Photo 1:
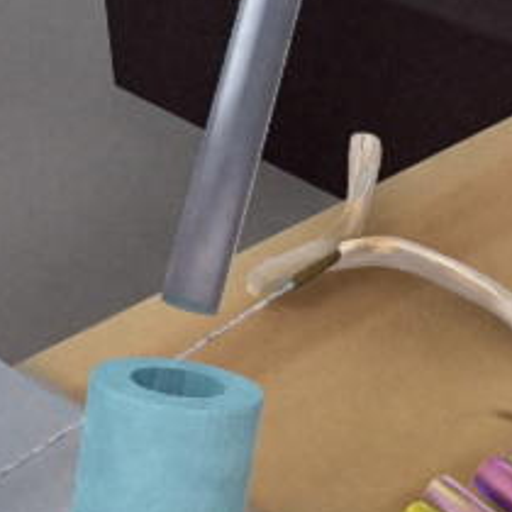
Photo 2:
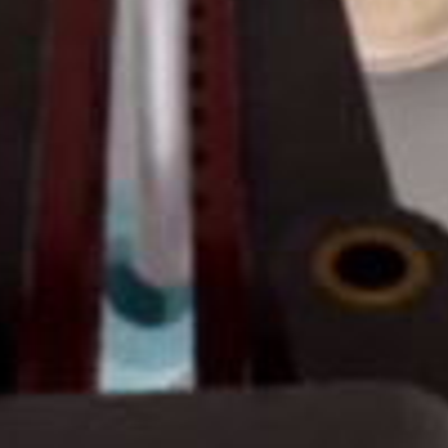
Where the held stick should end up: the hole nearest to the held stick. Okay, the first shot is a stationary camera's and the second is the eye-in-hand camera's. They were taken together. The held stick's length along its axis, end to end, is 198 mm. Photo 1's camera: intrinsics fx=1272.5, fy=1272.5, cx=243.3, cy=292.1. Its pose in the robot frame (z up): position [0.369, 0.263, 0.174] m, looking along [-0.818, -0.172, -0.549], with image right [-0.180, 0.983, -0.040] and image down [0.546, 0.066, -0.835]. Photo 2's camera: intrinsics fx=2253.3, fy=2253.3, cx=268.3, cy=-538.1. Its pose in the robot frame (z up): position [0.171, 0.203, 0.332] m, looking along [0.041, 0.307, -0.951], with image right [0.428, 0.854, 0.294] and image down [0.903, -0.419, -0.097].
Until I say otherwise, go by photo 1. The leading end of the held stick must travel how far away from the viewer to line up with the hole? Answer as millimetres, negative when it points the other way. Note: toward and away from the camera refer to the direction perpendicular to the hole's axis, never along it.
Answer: 0

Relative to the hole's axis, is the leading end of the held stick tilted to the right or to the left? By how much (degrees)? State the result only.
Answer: 6.5 deg left

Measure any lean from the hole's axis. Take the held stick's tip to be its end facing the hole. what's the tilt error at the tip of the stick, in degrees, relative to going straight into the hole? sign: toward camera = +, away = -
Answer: +22.6°

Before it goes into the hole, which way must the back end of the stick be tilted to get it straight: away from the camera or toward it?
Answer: The back end must be tilted 22.6° toward the camera.
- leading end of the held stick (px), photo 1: (189,306)
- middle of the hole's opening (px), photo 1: (178,382)
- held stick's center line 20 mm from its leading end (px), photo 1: (232,144)
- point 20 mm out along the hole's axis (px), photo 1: (202,212)
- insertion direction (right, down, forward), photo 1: [-0.15, 0.97, 0.20]
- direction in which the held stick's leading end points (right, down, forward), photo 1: [-0.24, 0.95, -0.20]
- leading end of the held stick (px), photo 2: (165,258)
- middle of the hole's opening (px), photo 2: (150,273)
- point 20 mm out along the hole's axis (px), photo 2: (180,236)
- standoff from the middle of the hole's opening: 9 mm
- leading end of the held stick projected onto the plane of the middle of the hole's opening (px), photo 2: (152,274)
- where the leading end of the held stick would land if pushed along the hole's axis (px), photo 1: (178,382)

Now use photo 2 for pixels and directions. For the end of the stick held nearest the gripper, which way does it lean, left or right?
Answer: left

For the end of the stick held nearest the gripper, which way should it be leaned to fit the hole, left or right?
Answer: right
